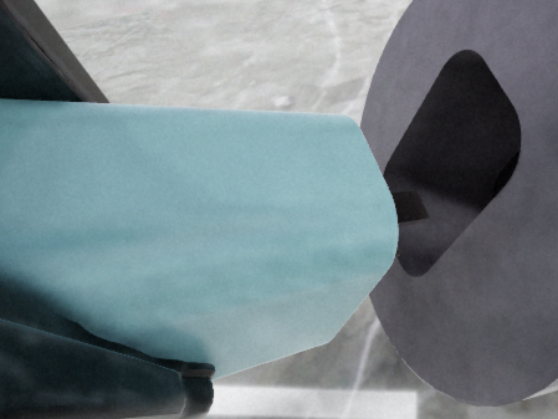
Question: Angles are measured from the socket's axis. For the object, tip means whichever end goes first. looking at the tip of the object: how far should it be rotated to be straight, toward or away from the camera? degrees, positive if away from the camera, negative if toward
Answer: -4.7°
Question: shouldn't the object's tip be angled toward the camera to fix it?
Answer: yes
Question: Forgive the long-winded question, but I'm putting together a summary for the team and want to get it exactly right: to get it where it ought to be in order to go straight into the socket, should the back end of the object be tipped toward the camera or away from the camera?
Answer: Away
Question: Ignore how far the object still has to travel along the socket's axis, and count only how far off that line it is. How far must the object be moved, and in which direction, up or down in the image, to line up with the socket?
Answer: 10.7 mm up
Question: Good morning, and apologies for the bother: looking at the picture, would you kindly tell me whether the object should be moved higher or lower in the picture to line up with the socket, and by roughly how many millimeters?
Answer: Higher, by 10.7 mm
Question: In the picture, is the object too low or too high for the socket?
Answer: It's too low in the picture.
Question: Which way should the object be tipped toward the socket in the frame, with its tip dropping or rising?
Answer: dropping
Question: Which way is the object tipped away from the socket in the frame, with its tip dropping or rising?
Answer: rising
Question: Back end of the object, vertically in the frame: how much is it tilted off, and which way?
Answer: 7.0°, down
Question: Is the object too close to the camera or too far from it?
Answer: Too far
